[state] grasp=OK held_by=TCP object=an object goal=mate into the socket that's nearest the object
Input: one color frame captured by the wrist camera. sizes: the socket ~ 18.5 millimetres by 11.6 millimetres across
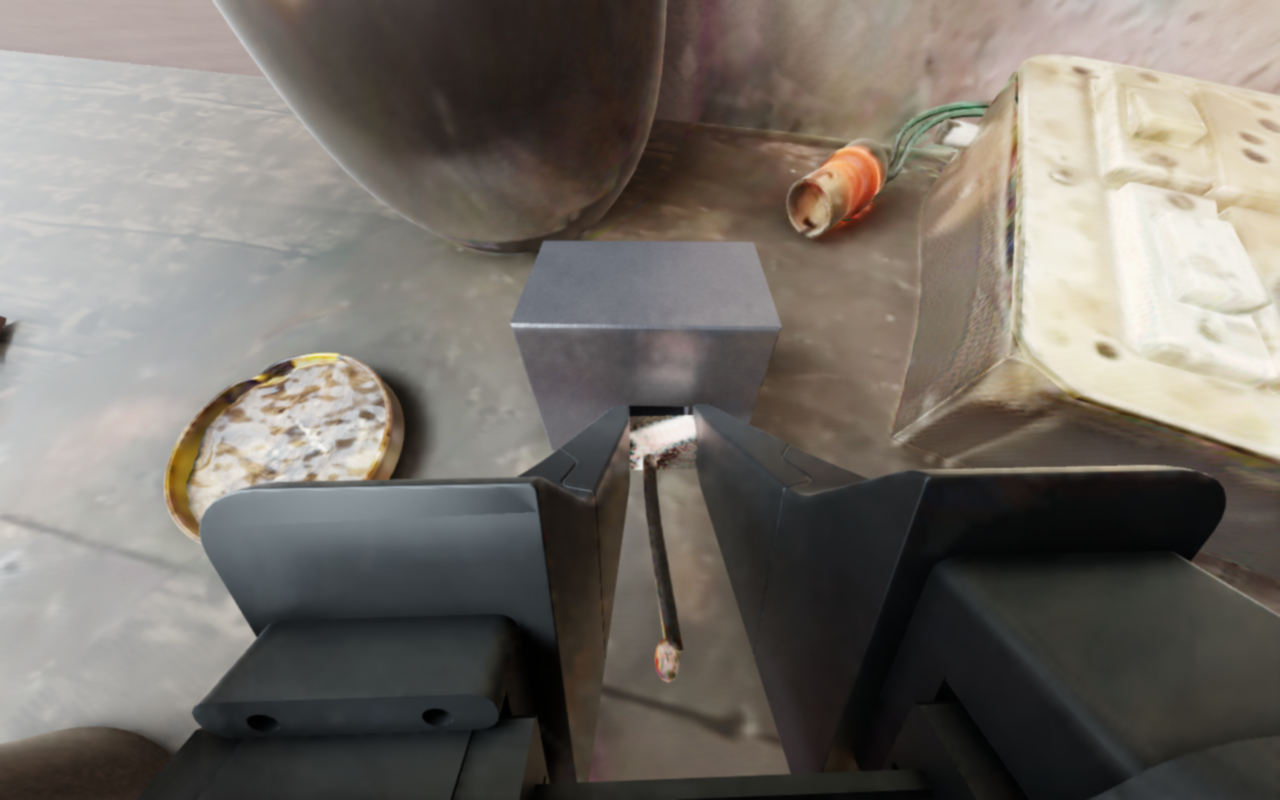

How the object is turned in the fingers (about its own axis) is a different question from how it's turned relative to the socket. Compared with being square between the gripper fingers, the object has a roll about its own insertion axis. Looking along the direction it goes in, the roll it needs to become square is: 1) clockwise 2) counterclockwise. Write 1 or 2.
1
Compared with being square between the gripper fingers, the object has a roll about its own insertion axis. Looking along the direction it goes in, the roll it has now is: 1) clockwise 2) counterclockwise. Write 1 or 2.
2
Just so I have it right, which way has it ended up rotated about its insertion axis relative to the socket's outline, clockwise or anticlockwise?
Anticlockwise
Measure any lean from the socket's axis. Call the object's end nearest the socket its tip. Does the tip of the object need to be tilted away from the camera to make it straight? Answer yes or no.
no
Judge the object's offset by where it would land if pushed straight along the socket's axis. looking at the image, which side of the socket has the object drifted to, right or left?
right
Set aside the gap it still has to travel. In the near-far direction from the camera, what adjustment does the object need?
Move it farther from the camera.
